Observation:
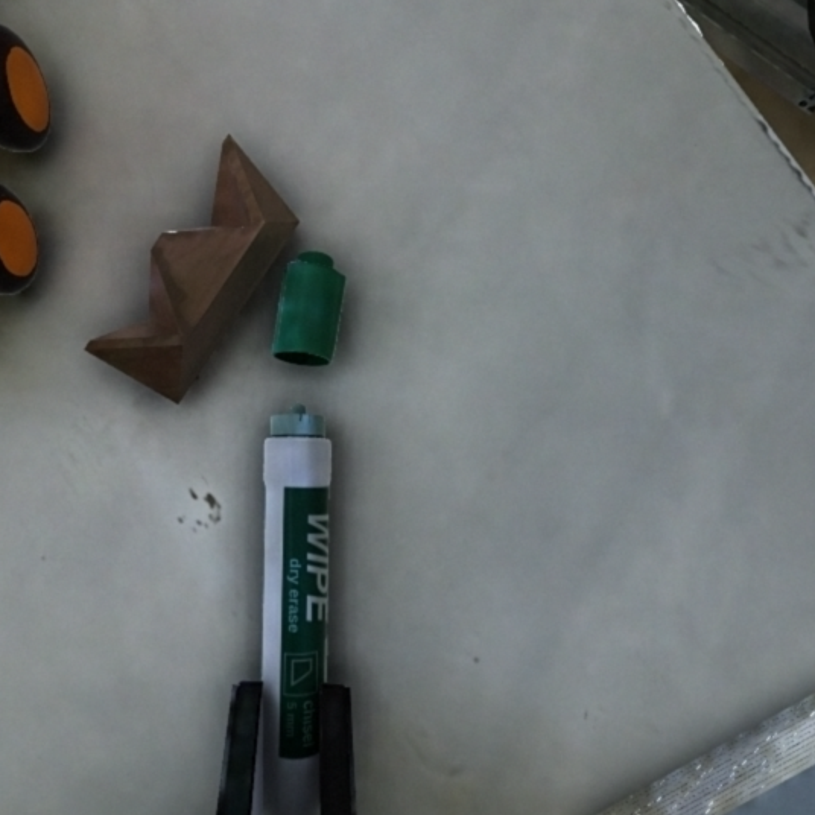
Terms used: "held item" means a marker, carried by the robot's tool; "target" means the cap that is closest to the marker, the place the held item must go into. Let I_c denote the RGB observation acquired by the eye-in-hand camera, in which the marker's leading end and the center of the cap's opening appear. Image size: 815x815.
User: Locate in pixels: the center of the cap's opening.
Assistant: [301, 359]

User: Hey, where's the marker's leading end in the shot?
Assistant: [298, 402]

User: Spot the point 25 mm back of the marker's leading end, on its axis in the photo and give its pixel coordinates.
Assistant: [297, 499]

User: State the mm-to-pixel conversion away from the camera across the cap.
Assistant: 0.8

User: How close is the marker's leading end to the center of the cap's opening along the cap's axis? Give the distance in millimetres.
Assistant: 12 mm

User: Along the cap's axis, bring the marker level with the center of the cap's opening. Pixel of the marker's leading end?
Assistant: [304, 357]
